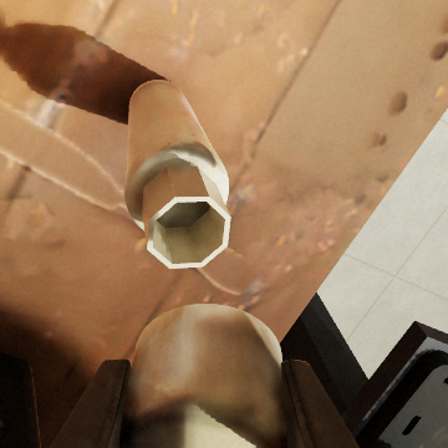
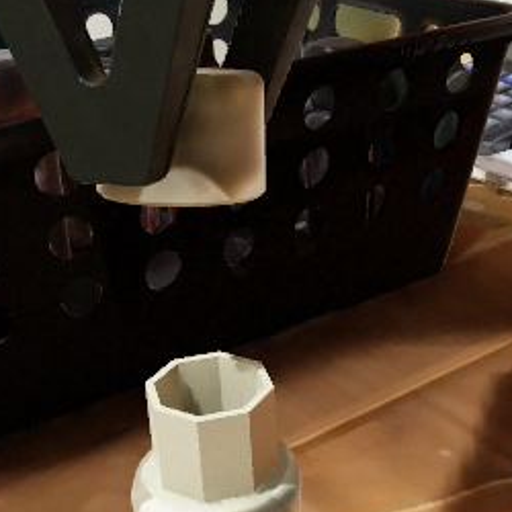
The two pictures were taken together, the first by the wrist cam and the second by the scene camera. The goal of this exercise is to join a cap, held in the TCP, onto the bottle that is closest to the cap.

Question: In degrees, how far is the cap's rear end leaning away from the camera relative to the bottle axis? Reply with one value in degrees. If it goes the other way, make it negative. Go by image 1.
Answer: 0
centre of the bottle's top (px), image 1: (188, 233)
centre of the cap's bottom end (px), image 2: (181, 195)
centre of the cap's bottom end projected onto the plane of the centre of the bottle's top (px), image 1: (180, 245)
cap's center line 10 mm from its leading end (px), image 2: (181, 133)
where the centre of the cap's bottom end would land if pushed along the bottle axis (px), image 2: (198, 375)
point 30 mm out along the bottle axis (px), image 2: (195, 225)
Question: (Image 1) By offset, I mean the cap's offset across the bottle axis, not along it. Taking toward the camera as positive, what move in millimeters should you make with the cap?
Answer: 3 mm
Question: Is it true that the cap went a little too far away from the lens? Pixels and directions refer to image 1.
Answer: Yes
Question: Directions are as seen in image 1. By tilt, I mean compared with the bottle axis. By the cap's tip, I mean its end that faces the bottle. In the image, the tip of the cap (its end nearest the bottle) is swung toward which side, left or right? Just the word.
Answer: right
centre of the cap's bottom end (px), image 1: (208, 353)
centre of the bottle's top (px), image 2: (209, 384)
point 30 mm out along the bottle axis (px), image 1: (214, 323)
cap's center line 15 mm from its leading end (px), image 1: (203, 434)
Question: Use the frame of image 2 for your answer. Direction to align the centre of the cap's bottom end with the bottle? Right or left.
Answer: right
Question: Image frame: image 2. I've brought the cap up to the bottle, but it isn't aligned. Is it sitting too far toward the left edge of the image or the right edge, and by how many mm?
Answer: The left edge, 2 mm
